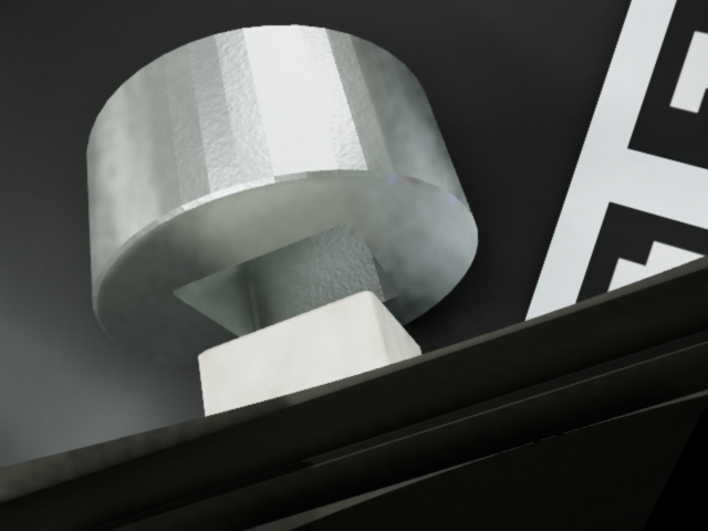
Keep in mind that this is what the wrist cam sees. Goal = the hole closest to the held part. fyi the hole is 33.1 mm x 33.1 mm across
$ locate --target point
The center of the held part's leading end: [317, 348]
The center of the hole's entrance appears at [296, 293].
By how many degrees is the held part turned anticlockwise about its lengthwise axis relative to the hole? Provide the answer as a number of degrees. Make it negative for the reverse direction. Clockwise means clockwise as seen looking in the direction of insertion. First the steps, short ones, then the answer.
Across its leading end, its midline runs from [241, 375] to [397, 319]
Matched to the hole, that would run from [240, 375] to [398, 319]
So it's rolled about 1° anticlockwise
=> 1
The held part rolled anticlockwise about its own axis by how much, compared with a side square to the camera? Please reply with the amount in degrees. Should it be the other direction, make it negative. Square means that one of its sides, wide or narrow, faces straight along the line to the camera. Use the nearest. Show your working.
Across its leading end, its midline runs from [241, 375] to [397, 319]
Square to the camera, that would run from [232, 367] to [401, 329]
So it's rolled about 18° anticlockwise
=> 18
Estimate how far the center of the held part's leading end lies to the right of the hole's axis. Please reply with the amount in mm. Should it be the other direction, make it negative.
1.7
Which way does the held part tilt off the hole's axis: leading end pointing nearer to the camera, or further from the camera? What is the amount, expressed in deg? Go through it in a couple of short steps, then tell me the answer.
If it were straight, the held part would be seen about 68° from end-on
It's seen about 68° from end-on
Its tail end leans 68 - 68 = 0°
=> 0 degrees
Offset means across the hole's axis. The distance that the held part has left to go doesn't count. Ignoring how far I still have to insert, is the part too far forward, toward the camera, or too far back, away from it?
It's too far forward.
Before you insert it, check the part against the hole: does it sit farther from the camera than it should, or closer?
Closer
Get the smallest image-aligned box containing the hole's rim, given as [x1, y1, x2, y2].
[168, 221, 402, 348]
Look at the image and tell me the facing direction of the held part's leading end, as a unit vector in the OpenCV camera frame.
[-0.22, -0.85, 0.48]
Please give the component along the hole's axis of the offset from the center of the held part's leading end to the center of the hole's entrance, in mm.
12.4 mm
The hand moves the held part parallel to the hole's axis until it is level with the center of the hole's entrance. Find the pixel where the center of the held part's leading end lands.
[303, 286]
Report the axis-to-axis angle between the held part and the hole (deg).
0 degrees
